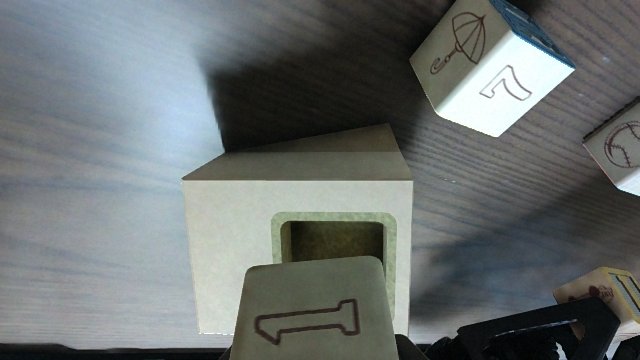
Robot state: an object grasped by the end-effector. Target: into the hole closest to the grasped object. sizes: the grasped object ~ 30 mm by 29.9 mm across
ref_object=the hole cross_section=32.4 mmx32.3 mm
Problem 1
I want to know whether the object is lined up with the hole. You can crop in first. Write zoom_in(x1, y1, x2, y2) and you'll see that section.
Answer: zoom_in(160, 80, 440, 360)
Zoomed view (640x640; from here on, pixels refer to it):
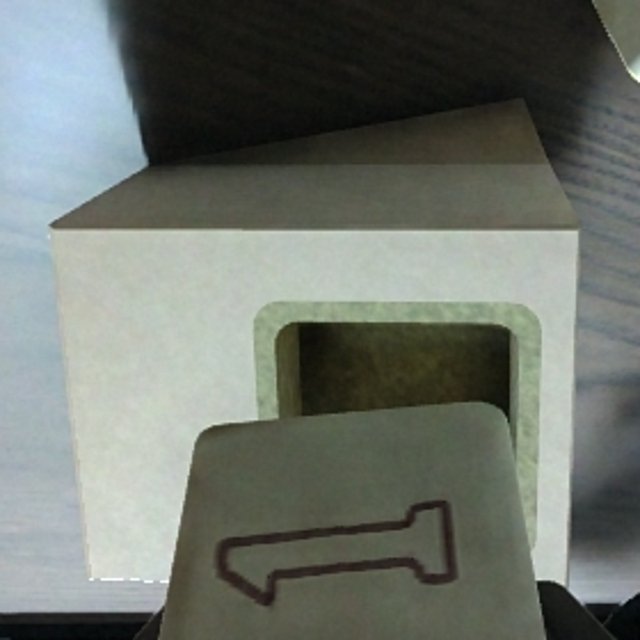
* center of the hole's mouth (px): (396, 435)
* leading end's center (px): (364, 512)
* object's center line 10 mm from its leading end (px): (365, 600)
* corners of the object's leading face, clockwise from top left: (188, 424), (506, 395), (514, 587), (248, 607)
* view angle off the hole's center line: 27°
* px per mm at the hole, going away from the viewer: 6.7
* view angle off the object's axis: 52°
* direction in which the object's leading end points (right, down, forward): [-0.01, -0.58, 0.81]
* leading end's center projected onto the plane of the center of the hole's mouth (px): (385, 389)

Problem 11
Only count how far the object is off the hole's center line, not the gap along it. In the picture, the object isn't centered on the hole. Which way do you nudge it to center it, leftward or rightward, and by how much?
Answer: Rightward, 2.4 mm

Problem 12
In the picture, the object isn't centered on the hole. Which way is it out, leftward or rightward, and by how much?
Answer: Leftward, 2.4 mm

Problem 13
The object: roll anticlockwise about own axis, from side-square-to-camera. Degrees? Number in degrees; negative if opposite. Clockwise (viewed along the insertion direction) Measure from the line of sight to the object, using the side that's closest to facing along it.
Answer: 6

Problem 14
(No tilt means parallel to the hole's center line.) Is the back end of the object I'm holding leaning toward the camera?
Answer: No.

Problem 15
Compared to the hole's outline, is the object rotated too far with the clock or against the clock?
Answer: against

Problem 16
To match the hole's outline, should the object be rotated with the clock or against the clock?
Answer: with

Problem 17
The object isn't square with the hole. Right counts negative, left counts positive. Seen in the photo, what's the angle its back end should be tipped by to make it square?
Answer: 8°

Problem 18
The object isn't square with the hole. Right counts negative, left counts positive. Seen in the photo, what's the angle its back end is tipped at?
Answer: -8°

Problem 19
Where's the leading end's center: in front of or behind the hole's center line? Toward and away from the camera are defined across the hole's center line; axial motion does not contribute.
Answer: in front
